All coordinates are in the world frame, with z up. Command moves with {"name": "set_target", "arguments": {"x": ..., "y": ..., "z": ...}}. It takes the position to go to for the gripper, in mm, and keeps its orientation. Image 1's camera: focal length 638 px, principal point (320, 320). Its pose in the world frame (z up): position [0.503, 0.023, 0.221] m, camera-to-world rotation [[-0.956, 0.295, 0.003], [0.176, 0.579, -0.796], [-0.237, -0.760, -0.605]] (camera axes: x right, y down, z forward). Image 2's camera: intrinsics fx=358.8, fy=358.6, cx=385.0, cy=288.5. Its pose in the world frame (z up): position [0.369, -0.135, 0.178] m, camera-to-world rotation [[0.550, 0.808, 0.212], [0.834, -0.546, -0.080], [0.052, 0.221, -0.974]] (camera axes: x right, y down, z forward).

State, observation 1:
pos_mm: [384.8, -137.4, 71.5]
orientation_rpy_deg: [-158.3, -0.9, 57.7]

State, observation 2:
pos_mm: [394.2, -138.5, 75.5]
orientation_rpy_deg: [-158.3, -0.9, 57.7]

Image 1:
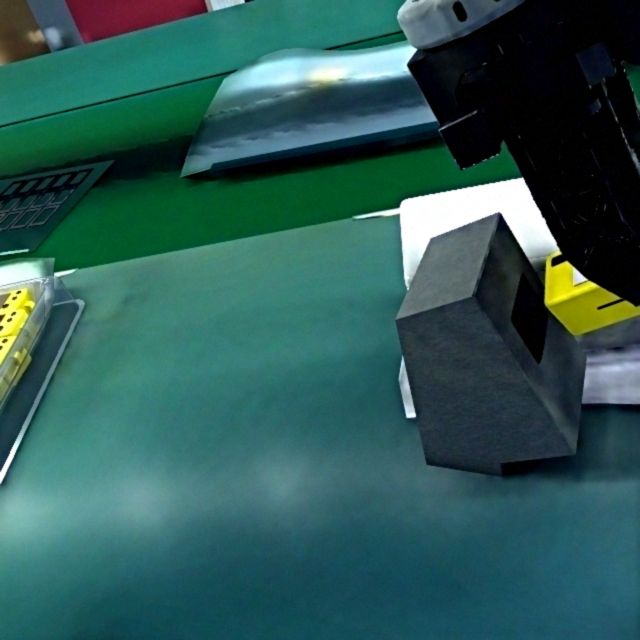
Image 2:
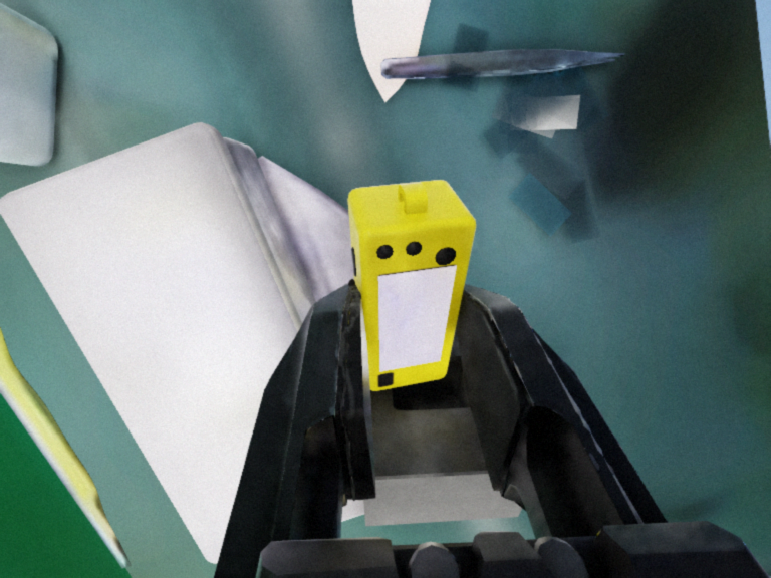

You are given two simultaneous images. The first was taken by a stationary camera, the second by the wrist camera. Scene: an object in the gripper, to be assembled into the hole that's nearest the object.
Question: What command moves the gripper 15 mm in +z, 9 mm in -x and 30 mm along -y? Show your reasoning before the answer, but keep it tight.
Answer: Now at [394.2, -138.5, 75.5]
Move by [-9.0, -30.0, 15.0]
x: 394.2 - 9.0 = 385.2
y: -138.5 - 30.0 = -168.5
z: 75.5 + 15.0 = 90.5
=> {"name": "set_target", "arguments": {"x": 385.2, "y": -168.5, "z": 90.5}}
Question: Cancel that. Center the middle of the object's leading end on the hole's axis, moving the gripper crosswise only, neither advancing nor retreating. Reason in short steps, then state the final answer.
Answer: Now at [394.2, -138.5, 75.5]
Move by [6.3, 8.8, 1.6]
x: 394.2 + 6.3 = 400.5
y: -138.5 + 8.8 = -129.7
z: 75.5 + 1.6 = 77.1
=> {"name": "set_target", "arguments": {"x": 400.5, "y": -129.7, "z": 77.1}}
